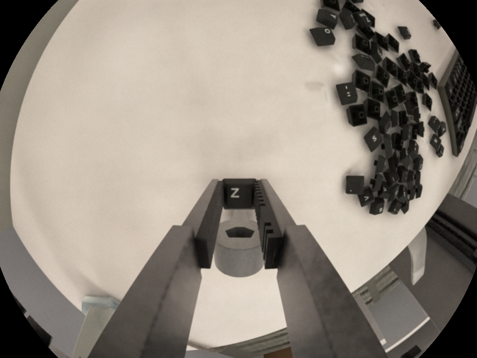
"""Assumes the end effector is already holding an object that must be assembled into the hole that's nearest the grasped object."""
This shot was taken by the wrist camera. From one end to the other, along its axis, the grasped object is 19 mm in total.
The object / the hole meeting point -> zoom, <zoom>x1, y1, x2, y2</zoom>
<zoom>180, 130, 310, 260</zoom>
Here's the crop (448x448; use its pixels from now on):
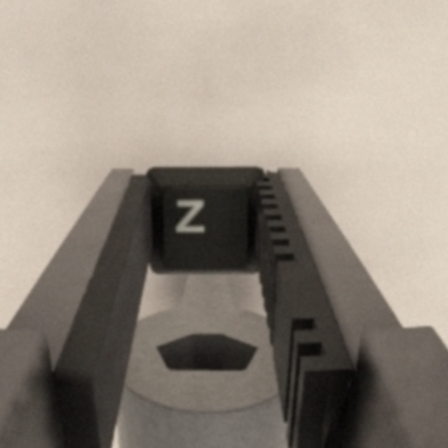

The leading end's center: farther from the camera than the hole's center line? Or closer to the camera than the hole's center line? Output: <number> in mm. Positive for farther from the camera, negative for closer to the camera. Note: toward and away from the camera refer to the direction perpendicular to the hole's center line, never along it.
-6.6

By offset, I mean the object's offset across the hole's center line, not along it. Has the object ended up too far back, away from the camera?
No

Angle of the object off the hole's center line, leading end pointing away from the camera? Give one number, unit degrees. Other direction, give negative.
0
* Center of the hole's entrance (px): [207, 351]
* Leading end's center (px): [206, 278]
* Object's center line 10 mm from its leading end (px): [205, 221]
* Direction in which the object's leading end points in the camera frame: [0.01, 0.96, 0.29]
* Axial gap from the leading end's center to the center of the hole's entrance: 18.9 mm
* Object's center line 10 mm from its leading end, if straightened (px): [206, 221]
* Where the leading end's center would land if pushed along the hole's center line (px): [205, 372]
